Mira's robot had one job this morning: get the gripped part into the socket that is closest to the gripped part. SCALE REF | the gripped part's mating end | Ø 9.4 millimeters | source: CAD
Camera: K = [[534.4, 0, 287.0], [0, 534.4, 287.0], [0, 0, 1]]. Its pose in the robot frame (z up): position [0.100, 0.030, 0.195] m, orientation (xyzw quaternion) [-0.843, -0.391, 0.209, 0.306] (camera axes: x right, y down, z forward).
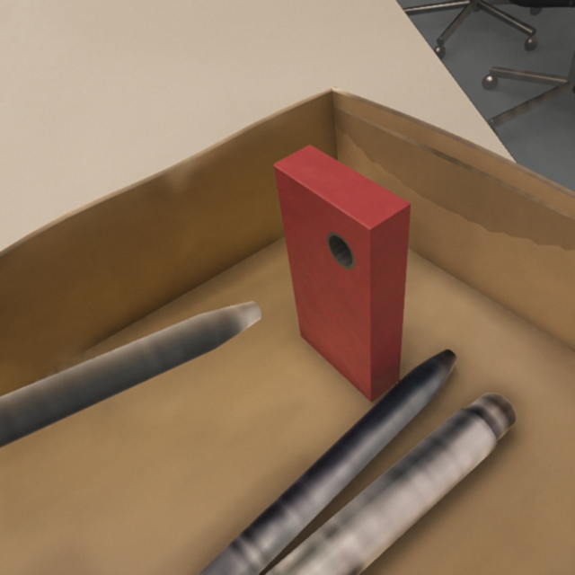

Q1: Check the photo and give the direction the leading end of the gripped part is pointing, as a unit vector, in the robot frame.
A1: [0.01, 0.97, -0.22]

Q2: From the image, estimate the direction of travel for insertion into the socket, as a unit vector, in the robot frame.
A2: [0.00, 1.00, 0.00]

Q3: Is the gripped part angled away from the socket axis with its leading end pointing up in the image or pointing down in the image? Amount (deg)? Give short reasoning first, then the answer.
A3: Leading end at x=255, y=310
50 mm back along its center line: x=90, y=382
If it were straight, that would be at x=102, y=409
The difference has a component of 28.6 px up in the image
At about 3.9 px/mm, that's 28.6 / 3.9 = 7.3 mm
Its rear end leans asin(7.3 / 50) = 8° that way, so its leading end points down in the image
Final answer: Down, 8 degrees

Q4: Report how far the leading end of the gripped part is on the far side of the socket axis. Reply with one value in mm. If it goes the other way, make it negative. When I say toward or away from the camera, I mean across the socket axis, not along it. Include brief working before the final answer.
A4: Leading end at x=255, y=310, socket at x=340, y=250
Gap along the axis ≈ 33.3 mm
Pushed straight in, it lands at x=340, y=255
Its miss has a component of 2.8 px farther from the camera
Scale that way ≈ 1.46 px/mm
Offset = 2.8 / 1.46 = 1.9 mm
Final answer: 1.9

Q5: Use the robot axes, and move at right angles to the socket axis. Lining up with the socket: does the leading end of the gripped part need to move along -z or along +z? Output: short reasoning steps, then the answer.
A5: Move down in the image ≈ -1.2 mm, along [0.77, 0.00, -0.63]
Move farther from the camera ≈ -1.9 mm, along [-0.63, 0.00, -0.77]
z: -1.2 × -0.63 + -1.9 × -0.77 = 2.2 mm
Final answer: +z

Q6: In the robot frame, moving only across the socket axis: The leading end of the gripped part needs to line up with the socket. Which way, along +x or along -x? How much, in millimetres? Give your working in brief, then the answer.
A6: Move down in the image ≈ -1.2 mm, along [0.77, 0.00, -0.63]
Move farther from the camera ≈ -1.9 mm, along [-0.63, 0.00, -0.77]
x: -1.2 × 0.77 + -1.9 × -0.63 = 0.3 mm
Final answer: +x, 0.3 mm

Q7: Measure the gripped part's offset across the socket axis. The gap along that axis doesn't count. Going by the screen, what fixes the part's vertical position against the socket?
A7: Bring it higher

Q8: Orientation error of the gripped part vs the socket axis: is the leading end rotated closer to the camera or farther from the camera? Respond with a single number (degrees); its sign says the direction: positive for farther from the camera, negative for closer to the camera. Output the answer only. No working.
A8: 10

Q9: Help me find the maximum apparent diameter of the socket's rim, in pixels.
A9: 35 px

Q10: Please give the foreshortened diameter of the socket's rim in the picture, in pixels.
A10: 16 px

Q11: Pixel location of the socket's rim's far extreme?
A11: x=333, y=255

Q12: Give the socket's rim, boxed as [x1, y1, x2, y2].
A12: [328, 235, 352, 266]

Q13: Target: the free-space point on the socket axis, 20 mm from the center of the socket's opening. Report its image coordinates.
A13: x=290, y=282

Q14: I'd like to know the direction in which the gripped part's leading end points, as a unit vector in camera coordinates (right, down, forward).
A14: [0.80, -0.34, 0.50]
